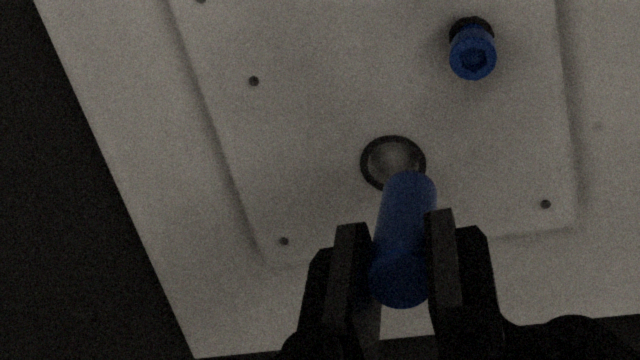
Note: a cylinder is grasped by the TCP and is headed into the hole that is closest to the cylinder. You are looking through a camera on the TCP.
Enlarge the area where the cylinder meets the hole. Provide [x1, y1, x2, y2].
[220, 40, 540, 360]
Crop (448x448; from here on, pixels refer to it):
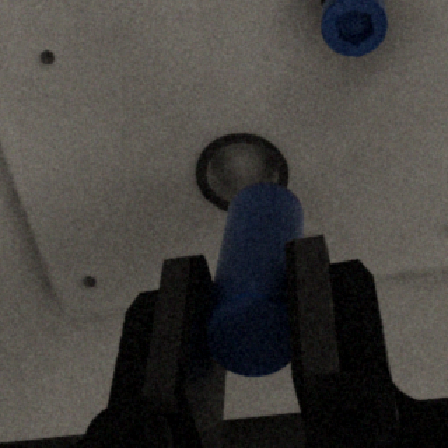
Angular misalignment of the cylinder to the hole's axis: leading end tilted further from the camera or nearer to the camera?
further
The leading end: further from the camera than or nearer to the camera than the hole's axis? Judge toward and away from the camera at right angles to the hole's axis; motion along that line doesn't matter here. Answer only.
nearer
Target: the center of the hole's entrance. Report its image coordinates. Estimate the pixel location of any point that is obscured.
(242, 174)
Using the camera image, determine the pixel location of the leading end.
(265, 216)
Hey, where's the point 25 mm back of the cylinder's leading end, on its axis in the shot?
(261, 268)
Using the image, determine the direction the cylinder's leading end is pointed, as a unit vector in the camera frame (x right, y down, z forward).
[0.14, -0.38, 0.91]
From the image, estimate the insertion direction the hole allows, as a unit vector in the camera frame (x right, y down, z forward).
[0.15, -0.50, 0.85]
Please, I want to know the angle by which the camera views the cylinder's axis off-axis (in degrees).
23°
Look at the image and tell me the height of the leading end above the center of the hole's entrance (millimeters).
25.5 mm
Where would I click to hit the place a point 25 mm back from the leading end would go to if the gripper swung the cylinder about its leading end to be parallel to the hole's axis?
(259, 284)
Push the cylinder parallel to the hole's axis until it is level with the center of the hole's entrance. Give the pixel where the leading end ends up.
(270, 158)
